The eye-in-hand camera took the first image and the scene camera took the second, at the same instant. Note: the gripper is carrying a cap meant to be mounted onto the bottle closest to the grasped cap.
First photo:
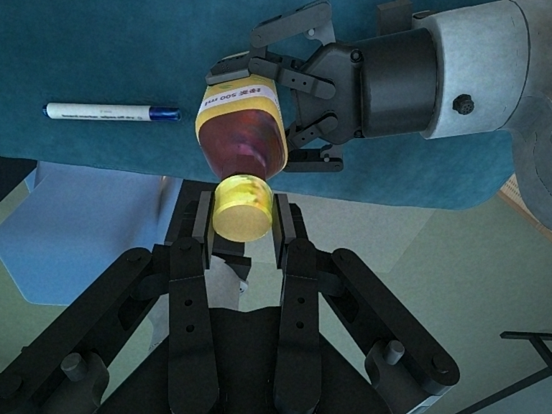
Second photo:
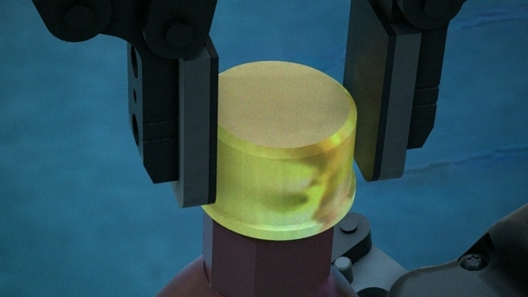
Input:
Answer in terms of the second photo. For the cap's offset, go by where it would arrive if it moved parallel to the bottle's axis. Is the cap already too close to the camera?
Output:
Yes
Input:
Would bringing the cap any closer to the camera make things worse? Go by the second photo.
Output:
Yes
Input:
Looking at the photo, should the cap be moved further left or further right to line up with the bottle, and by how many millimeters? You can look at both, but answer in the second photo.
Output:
Further left, 1 mm
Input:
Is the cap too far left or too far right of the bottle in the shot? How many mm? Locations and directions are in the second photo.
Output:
Right, 1 mm
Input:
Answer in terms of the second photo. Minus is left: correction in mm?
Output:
-1 mm
